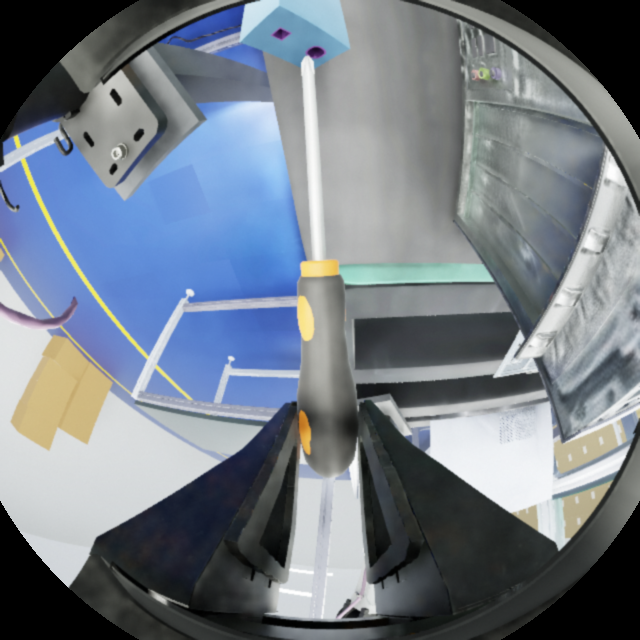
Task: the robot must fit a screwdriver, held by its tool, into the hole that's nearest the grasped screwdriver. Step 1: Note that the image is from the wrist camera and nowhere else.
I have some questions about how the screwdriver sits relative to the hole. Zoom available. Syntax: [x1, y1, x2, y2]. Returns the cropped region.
[260, 10, 360, 110]
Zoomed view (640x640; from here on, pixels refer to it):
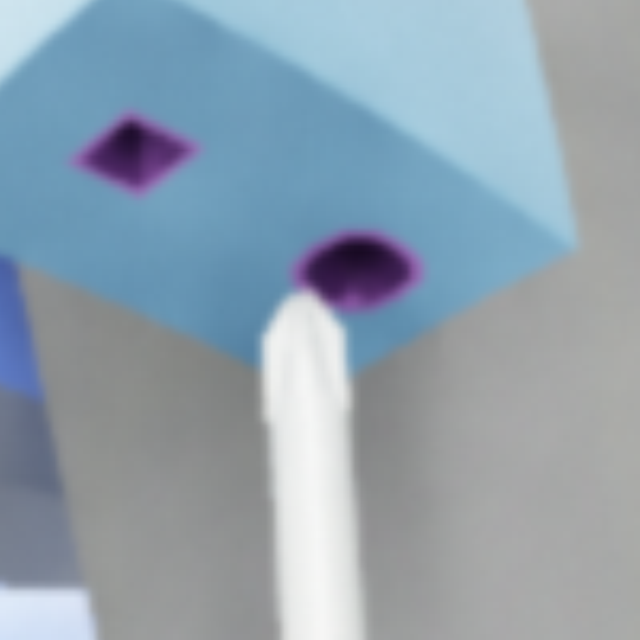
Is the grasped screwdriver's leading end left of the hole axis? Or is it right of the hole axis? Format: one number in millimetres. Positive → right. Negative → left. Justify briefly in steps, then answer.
Leading end at [301, 299], hole at [357, 271]
Gap along the axis ≈ 2.1 mm
Pushed straight in, it lands at [300, 278]
Its miss has a component of 57.8 px left
Scale that way ≈ 17.59 px/mm
Offset = 57.8 / 17.59 = 3.3 mm
Answer: -3.3
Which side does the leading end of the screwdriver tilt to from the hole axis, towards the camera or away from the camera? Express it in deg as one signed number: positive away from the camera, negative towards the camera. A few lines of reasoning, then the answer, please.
Leading end at [301, 299]
20 mm back along its center line: [316, 534]
If it were straight, that would be at [319, 530]
The difference has a component of 3.5 px away from the camera
At about 10.33 px/mm, that's 3.5 / 10.33 = 0.3 mm
Its tail end leans asin(0.3 / 20) = 1° that way, so its leading end points towards the camera
Answer: -1
